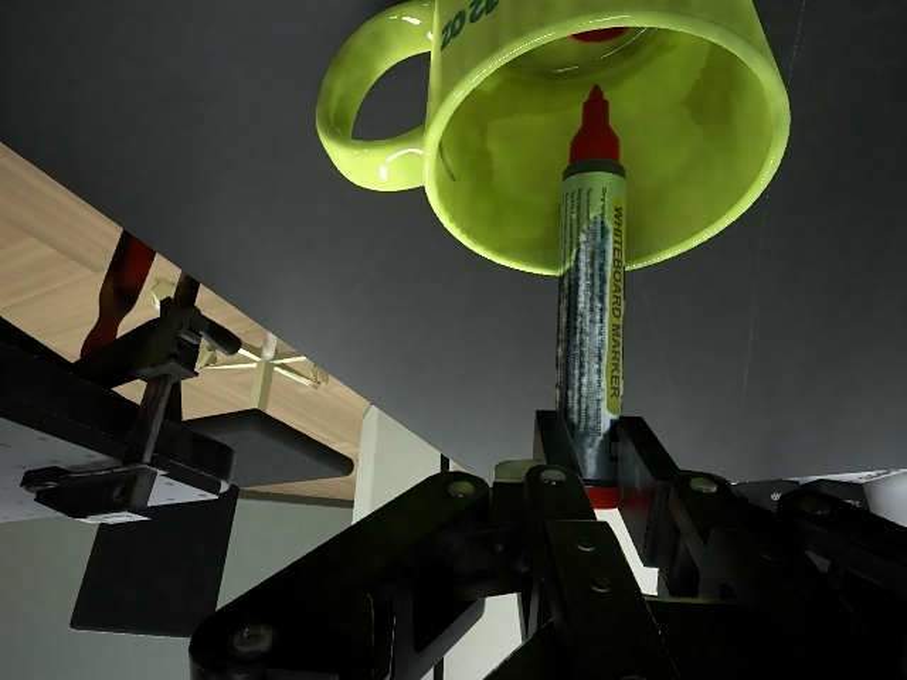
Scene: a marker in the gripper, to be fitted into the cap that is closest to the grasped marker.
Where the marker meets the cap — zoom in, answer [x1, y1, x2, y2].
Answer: [400, 0, 680, 280]
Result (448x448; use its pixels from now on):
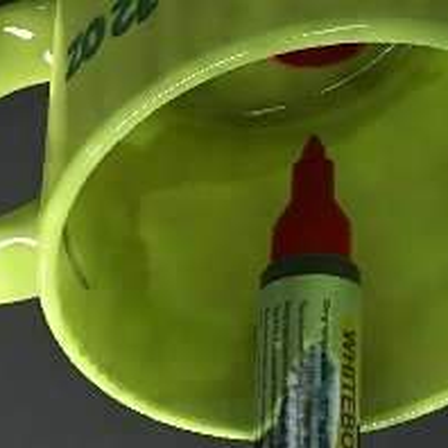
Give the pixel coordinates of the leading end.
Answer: [313, 135]
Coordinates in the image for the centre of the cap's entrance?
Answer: [315, 47]
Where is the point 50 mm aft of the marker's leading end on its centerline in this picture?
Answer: [307, 401]
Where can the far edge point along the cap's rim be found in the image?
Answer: [315, 66]
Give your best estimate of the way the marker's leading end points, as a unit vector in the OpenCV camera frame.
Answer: [0.06, -0.99, 0.14]
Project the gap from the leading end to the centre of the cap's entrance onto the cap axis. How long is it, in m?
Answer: 0.0136 m
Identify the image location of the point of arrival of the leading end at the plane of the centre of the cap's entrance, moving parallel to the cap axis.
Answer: [315, 59]
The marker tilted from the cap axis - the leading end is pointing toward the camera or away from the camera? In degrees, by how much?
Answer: Away, 11°
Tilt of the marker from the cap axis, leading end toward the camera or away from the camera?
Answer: Away
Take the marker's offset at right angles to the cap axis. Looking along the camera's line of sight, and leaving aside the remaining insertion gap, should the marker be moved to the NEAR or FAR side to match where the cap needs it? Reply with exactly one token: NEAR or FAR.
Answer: NEAR
